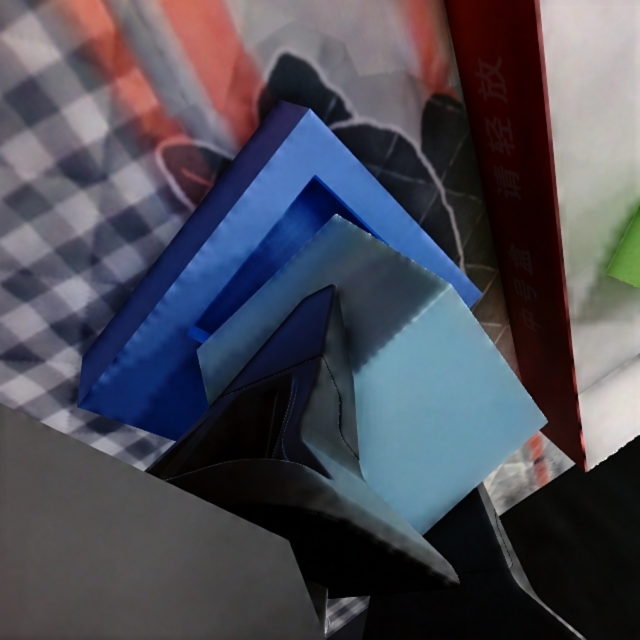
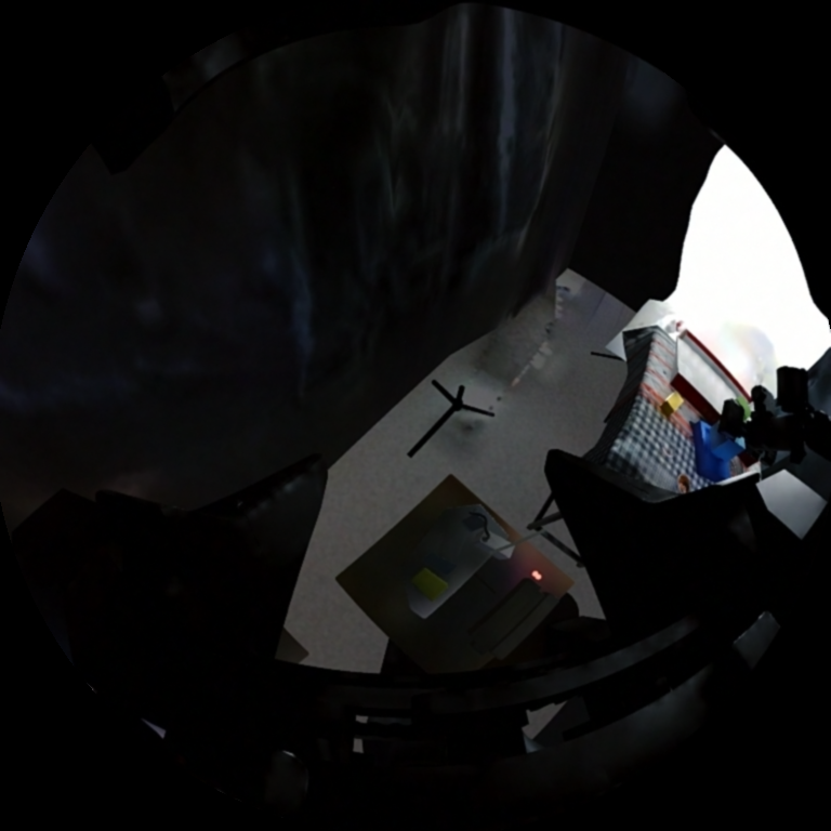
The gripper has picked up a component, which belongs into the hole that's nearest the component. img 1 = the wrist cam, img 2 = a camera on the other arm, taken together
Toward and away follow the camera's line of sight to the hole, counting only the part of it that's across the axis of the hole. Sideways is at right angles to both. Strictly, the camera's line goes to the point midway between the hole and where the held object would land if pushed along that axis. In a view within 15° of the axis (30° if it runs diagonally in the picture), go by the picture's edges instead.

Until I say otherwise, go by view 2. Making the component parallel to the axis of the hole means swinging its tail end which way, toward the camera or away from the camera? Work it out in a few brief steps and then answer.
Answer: If it were straight, the component would be seen about 63° from end-on
It's seen about 61° from end-on
Its tail end leans 63 - 61 = 2° toward the camera, so its leading end points away from the camera
=> away
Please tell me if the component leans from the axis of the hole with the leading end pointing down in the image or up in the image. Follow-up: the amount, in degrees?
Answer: down, 3 deg
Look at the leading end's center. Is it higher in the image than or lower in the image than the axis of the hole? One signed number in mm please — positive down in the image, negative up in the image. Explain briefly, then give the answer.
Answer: Leading end at (718, 445), hole at (714, 443)
Gap along the axis ≈ 7.7 mm
Pushed straight in, it lands at (715, 446)
Its miss has a component of 3.5 px down in the image
Scale that way ≈ 0.45 px/mm
Offset = 3.5 / 0.45 = 7.8 mm
=> 7.8
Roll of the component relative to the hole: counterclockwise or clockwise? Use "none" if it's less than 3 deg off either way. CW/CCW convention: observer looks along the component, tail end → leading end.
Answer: clockwise
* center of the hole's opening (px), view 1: (317, 306)
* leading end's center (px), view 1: (322, 336)
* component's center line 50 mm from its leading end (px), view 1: (392, 428)
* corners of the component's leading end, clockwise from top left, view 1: (195, 349), (335, 212), (428, 325), (312, 433)
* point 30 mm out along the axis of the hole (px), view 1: (353, 352)
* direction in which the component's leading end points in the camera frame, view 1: [-0.34, -0.43, 0.84]
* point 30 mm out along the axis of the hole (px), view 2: (723, 437)
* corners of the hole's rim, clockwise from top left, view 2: (704, 426), (719, 435), (723, 461), (708, 452)
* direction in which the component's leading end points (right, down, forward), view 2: [0.02, 0.53, 0.85]
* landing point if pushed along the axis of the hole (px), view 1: (314, 325)
